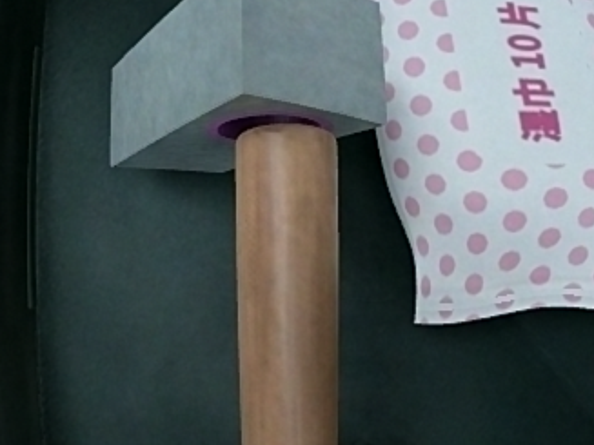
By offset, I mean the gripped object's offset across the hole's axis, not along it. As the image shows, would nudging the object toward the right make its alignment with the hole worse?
Yes
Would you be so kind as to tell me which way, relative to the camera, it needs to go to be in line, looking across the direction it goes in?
Away from the camera
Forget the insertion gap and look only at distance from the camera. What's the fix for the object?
Move it away from the camera.
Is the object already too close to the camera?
Yes
